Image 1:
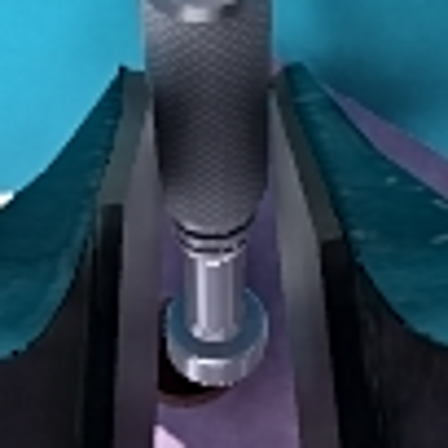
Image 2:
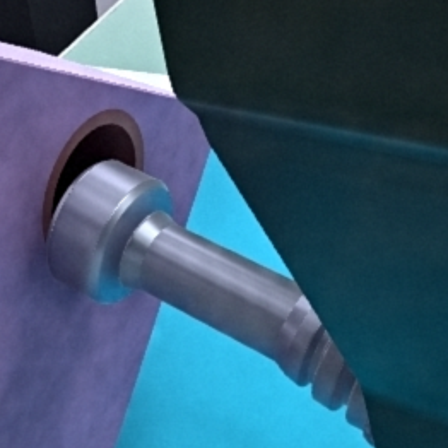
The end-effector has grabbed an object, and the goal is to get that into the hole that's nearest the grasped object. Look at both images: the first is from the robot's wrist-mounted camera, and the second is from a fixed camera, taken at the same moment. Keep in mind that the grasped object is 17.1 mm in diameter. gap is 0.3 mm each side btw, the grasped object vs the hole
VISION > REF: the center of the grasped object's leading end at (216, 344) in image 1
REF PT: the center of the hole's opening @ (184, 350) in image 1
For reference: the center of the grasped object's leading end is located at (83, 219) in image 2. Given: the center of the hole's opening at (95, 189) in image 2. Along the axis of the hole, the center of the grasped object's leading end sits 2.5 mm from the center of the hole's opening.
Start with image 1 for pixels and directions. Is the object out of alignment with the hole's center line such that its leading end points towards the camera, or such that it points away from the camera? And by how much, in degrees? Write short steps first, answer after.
If it were straight, the object would be seen about 24° from end-on
It's seen about 31° from end-on
Its back end leans 31 - 24 = 7° away from the camera, so its leading end points towards the camera
So: towards, 7°
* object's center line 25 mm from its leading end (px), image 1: (214, 261)
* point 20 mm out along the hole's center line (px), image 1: (180, 299)
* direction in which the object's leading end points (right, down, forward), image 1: [0.06, 0.70, 0.71]
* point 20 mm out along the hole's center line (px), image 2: (222, 238)
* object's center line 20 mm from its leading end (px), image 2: (214, 285)
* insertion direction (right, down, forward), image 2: [-0.74, -0.38, 0.56]
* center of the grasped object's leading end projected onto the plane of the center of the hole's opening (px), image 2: (68, 213)
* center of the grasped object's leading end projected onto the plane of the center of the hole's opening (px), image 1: (216, 350)
